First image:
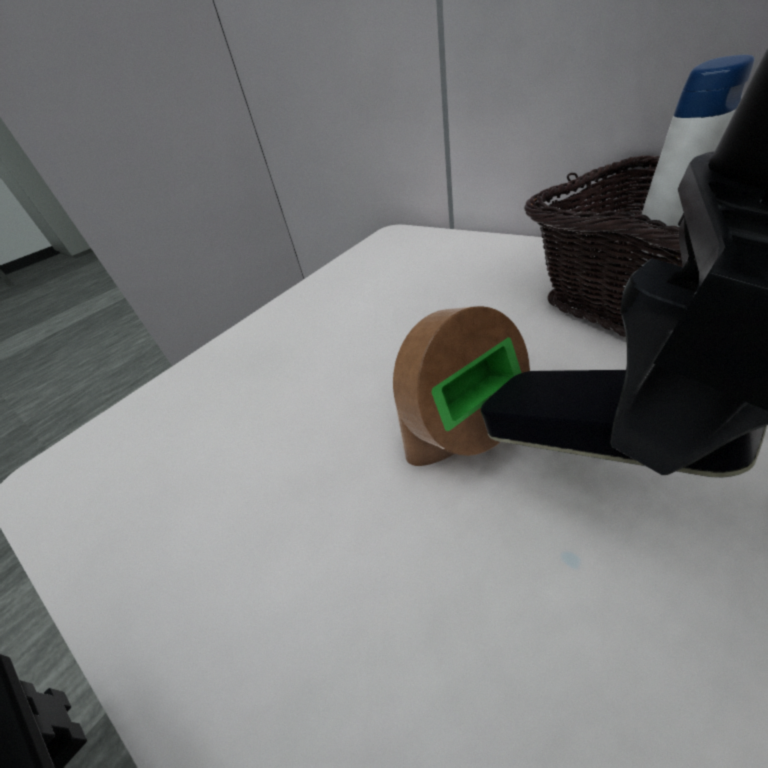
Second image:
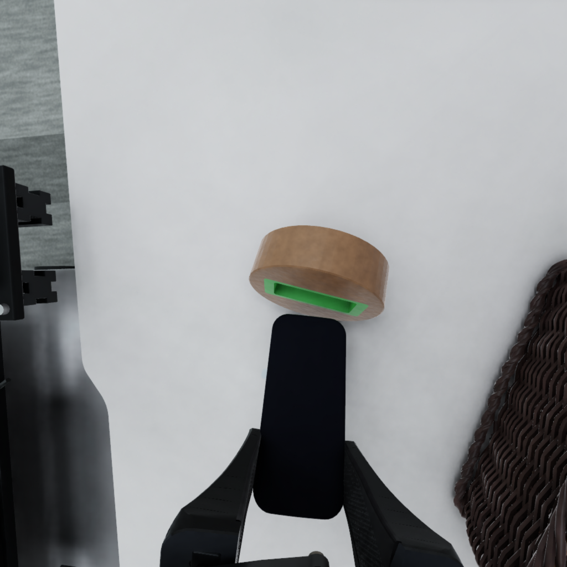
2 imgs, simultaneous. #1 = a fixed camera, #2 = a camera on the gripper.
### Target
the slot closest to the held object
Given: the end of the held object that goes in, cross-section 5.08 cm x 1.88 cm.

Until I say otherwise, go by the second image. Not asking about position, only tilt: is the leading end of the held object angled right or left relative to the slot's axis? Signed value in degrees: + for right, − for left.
-9
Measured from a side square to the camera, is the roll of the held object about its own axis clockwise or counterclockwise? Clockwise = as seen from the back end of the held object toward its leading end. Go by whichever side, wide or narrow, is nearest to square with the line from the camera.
Clockwise
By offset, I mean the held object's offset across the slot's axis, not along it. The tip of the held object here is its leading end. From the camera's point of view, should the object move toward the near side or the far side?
Toward the near side.
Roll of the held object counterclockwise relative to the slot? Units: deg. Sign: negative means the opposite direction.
-1
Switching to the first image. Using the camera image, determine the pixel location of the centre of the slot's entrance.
[479, 382]
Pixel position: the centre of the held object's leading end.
[500, 403]
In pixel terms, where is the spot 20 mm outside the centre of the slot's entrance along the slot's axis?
[505, 386]
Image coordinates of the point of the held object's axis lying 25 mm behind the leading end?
[539, 405]
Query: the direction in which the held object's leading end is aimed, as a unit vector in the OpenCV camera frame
[-0.60, -0.02, 0.80]
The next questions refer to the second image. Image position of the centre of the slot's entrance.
[312, 298]
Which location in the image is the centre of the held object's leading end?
[308, 318]
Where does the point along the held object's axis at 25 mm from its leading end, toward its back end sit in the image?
[306, 354]
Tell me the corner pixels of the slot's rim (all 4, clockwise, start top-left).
[273, 282], [358, 304], [348, 313], [273, 293]
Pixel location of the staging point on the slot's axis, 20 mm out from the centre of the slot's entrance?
[306, 326]
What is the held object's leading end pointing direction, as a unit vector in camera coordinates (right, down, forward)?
[0.10, -0.92, 0.38]
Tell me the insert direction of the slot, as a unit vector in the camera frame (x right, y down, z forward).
[0.26, -0.90, 0.35]
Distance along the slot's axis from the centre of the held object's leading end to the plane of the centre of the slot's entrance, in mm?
11 mm
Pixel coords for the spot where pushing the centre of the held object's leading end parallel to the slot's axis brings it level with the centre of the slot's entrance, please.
[312, 304]
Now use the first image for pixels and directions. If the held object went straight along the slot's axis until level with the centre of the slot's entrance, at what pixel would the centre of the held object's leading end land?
[487, 400]
